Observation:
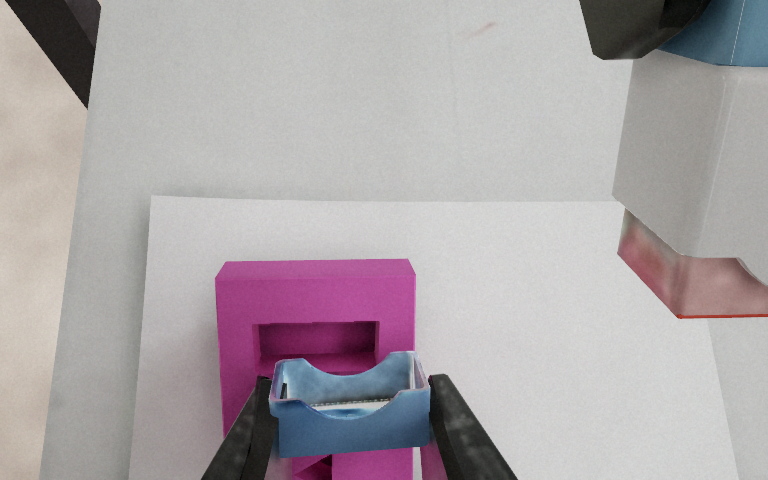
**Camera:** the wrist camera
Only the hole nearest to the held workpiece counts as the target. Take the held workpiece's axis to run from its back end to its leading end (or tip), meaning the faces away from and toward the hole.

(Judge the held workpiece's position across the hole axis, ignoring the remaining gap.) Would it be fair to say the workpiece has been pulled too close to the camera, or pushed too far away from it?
pulled
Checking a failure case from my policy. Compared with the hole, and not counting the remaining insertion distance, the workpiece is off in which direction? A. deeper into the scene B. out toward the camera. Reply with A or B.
B
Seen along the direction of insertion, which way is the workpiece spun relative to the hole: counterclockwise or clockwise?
It's spun counterclockwise.
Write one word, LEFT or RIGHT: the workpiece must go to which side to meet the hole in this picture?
LEFT
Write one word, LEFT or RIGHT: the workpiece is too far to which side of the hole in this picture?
RIGHT
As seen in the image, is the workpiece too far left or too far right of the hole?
Too far right
